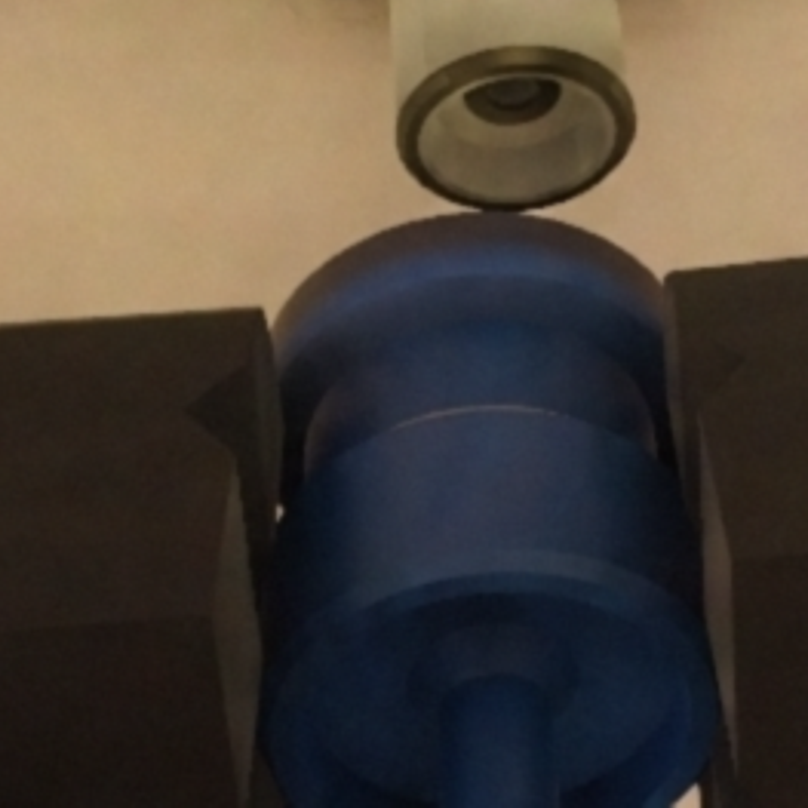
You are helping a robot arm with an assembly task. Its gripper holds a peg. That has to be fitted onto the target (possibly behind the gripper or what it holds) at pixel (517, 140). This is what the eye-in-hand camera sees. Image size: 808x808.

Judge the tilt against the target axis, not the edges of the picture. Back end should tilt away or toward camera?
away

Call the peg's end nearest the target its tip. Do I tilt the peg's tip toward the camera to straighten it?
Yes.

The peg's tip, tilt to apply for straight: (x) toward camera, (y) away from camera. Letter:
x

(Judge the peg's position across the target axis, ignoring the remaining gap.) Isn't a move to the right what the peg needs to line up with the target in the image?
Yes

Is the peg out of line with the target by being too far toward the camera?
No

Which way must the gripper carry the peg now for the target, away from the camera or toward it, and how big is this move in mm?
Toward the camera, 3.8 mm.

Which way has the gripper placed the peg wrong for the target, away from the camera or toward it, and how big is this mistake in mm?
Away from the camera, 3.8 mm.
